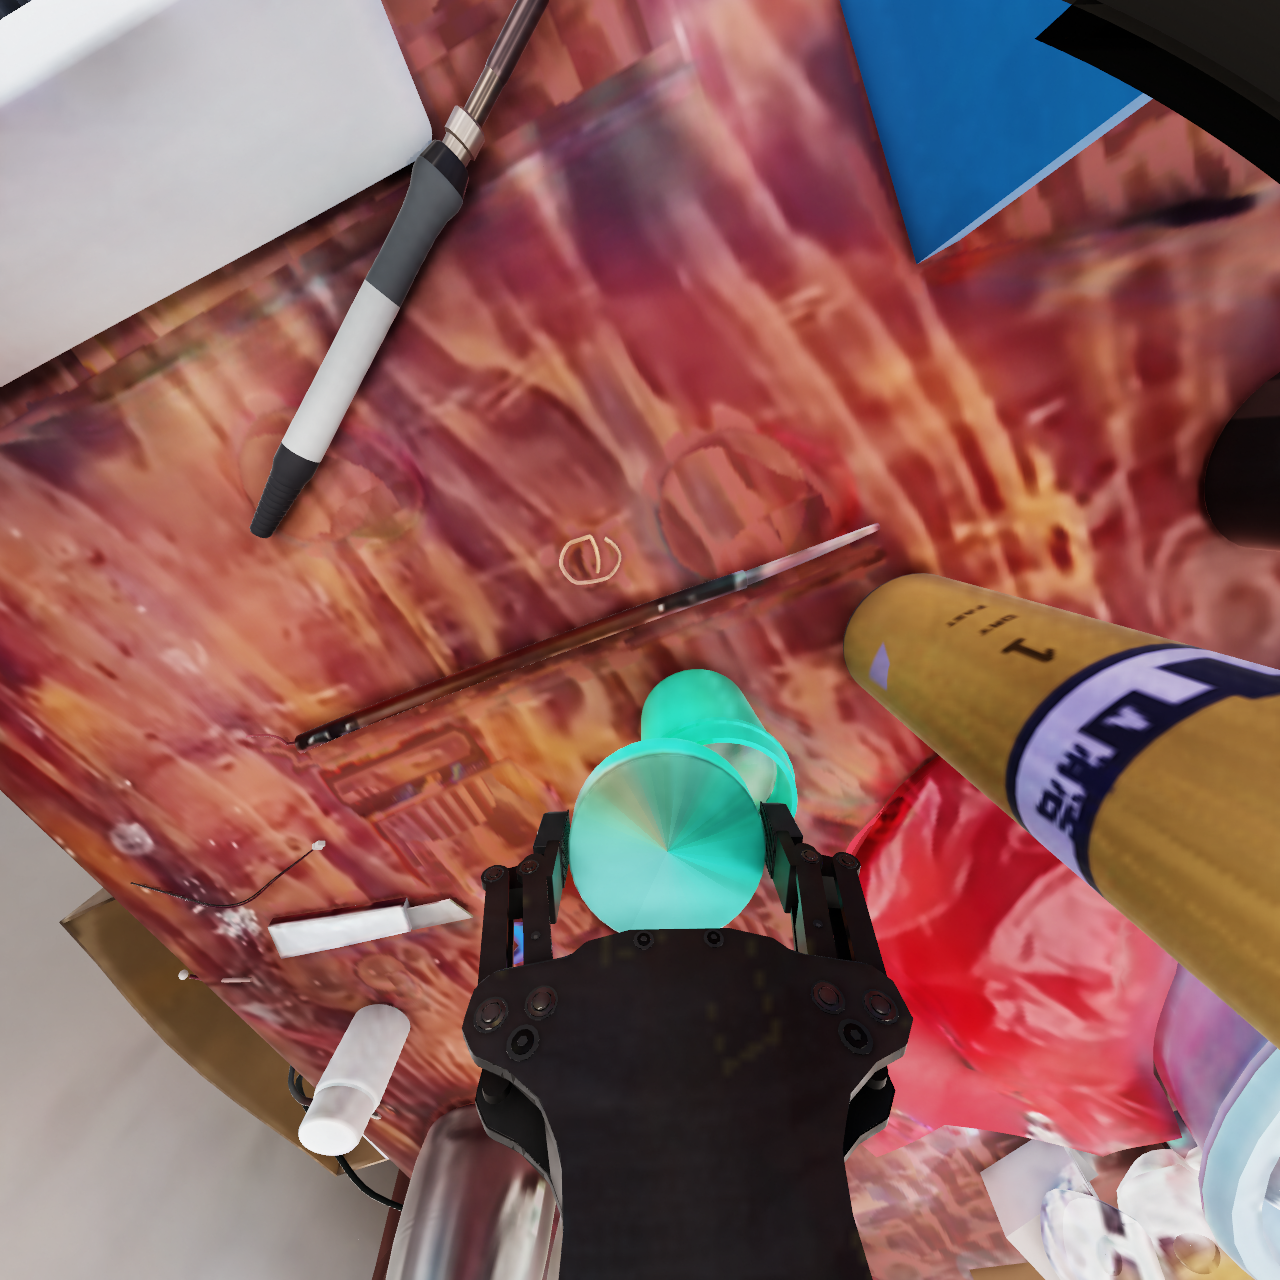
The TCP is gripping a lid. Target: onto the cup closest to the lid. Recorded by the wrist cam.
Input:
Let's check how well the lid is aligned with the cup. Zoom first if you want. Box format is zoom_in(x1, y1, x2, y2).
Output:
zoom_in(450, 650, 910, 1110)
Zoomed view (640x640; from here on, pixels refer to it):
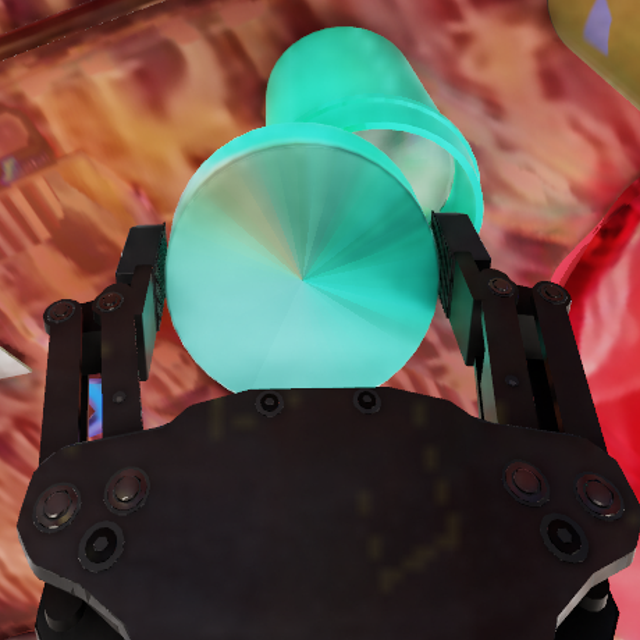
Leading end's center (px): (298,248)
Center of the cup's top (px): (374,218)
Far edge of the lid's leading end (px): (322,368)
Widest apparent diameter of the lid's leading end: 257 px
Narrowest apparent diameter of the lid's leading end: 247 px
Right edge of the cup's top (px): (484,200)
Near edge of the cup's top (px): (358,122)
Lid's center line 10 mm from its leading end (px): (300,268)
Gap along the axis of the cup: 9.5 mm
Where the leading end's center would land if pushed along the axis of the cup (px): (296,223)

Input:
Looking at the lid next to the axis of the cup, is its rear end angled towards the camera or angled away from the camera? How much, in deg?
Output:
14° towards

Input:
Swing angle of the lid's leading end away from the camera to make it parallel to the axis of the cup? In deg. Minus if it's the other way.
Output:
-14
